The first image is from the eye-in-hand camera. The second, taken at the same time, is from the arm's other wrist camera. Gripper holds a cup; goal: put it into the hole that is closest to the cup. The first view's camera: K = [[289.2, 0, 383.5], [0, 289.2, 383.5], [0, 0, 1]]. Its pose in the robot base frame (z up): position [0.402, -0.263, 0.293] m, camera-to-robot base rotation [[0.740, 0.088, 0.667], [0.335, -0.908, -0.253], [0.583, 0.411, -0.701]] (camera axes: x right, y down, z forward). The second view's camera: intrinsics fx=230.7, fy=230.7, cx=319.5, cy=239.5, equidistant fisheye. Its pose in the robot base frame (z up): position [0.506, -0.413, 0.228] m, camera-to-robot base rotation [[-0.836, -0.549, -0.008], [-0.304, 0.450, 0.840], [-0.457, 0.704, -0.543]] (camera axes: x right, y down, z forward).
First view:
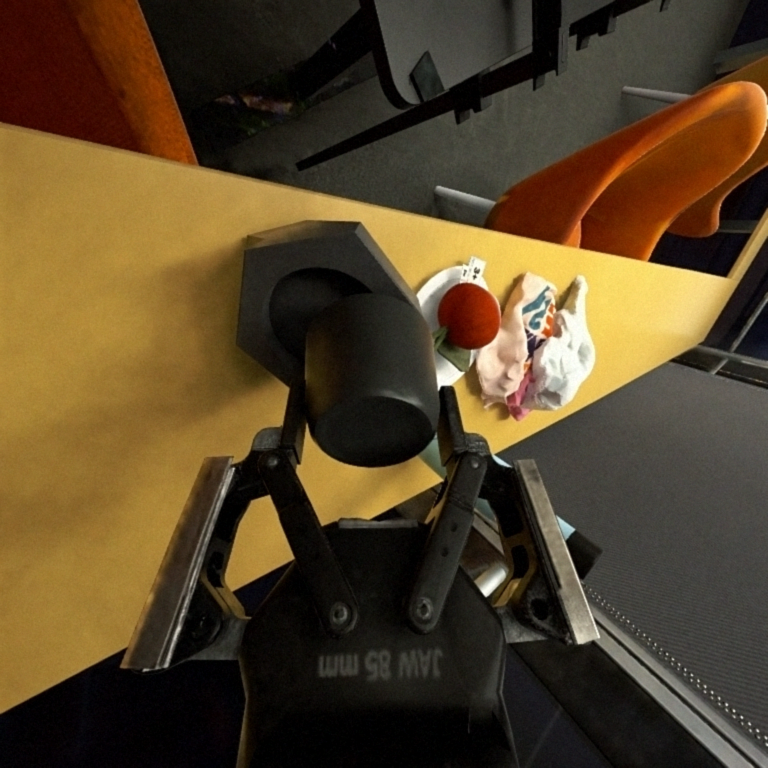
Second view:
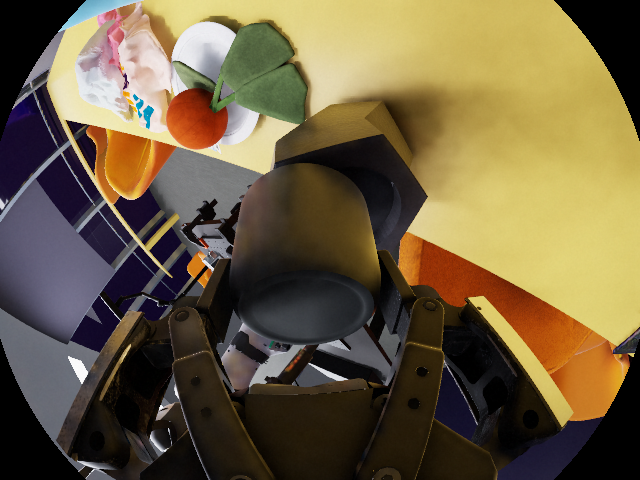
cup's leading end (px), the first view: x=370, y=350
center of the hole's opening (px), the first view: x=326, y=331
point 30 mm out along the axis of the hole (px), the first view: x=317, y=354
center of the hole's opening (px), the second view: x=346, y=219
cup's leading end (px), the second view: x=304, y=223
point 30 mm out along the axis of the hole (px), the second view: x=357, y=250
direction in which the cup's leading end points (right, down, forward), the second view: [-0.08, -0.62, 0.78]
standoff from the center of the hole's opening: 8.2 mm
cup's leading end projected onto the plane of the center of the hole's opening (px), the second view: x=302, y=215
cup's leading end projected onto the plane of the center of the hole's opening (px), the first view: x=370, y=344
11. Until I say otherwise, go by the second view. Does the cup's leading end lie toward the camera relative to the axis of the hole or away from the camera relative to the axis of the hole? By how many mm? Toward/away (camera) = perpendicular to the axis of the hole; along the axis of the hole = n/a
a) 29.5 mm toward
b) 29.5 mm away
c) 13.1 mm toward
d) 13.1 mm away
c
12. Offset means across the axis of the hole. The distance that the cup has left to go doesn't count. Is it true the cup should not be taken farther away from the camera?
No
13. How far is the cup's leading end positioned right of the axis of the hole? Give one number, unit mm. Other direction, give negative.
-27.4
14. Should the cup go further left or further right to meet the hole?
right
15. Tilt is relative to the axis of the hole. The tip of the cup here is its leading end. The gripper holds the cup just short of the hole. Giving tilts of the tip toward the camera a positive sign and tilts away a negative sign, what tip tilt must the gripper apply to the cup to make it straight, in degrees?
+7.0°
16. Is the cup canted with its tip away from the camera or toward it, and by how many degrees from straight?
Tip away from the camera, 7.0°
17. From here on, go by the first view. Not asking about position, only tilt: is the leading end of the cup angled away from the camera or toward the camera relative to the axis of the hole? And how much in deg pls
toward, 5.5°
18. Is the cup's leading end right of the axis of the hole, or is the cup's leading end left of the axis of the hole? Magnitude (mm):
right, 30.4 mm
